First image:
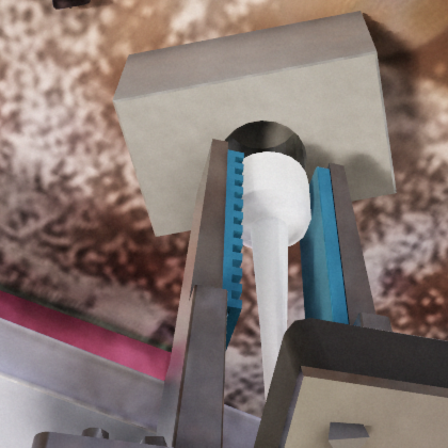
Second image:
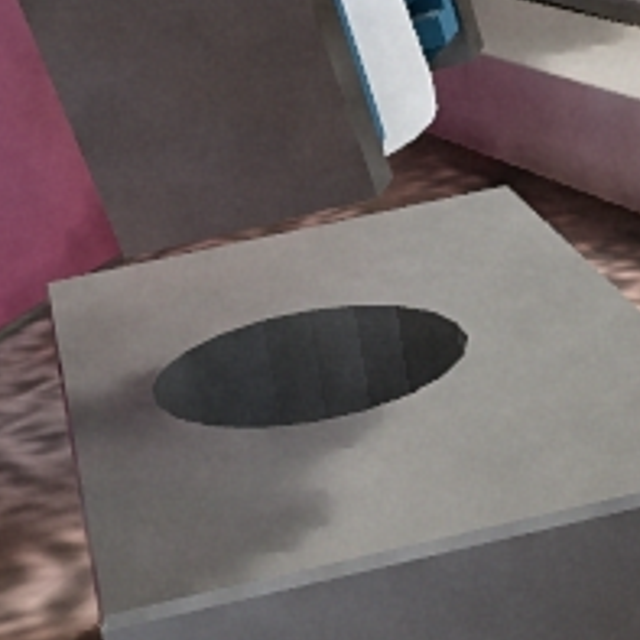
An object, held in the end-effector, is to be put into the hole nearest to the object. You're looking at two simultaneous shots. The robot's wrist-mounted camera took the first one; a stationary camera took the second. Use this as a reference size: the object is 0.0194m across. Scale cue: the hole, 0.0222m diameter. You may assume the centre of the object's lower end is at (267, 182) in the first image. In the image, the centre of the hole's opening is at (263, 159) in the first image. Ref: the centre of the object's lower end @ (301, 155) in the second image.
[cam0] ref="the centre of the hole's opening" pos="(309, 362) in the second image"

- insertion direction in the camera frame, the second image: [0.16, 0.90, 0.41]
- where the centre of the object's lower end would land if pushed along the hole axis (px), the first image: (266, 153)
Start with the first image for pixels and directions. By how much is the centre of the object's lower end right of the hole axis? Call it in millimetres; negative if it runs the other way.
0.8
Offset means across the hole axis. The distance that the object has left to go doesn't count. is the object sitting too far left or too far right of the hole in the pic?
too far right
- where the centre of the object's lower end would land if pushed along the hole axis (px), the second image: (337, 362)
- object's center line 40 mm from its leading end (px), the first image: (273, 315)
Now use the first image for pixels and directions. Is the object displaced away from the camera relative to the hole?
No
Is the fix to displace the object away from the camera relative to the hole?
Yes
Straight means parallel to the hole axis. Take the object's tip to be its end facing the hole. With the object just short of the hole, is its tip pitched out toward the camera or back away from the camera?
Out toward the camera
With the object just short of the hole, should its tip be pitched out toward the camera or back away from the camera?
Back away from the camera
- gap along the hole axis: 14.9 mm
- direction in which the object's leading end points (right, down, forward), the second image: [0.33, 0.86, 0.40]
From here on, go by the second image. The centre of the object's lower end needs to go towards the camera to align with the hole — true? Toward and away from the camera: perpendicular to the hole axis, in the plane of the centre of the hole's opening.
no
